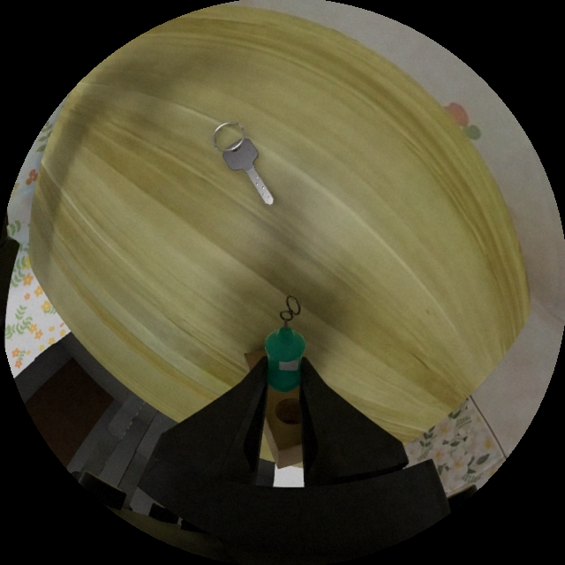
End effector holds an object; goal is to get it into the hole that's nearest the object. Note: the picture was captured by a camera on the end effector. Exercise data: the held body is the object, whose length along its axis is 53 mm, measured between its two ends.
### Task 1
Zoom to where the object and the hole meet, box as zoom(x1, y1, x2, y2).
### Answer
zoom(140, 220, 380, 460)
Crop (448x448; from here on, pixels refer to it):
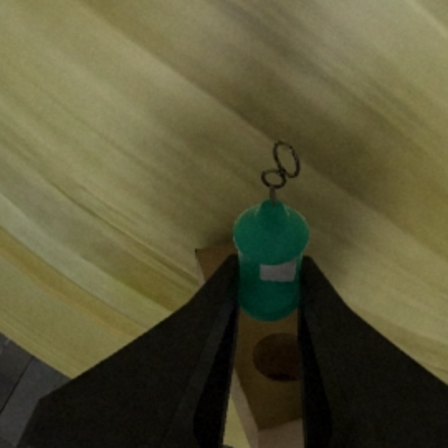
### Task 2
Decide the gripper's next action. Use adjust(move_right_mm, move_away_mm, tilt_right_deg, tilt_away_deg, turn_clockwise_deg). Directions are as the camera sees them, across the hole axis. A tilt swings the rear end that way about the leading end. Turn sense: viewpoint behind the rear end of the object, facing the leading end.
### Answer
adjust(6.6, 0.8, 0, 15, 0)
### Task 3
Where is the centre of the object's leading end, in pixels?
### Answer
(268, 294)
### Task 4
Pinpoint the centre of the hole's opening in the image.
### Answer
(284, 356)
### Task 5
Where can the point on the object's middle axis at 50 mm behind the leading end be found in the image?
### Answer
(273, 170)
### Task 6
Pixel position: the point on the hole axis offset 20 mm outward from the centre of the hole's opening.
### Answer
(288, 323)
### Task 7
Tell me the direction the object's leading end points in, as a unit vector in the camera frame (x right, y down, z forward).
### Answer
[-0.01, 0.83, 0.55]
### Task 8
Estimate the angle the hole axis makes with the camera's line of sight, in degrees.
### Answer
34.1°
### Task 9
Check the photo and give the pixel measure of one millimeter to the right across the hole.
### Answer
2.8
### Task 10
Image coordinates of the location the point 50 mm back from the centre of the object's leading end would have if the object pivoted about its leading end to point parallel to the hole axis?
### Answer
(275, 139)
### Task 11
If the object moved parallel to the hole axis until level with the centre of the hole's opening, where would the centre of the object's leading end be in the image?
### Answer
(265, 357)
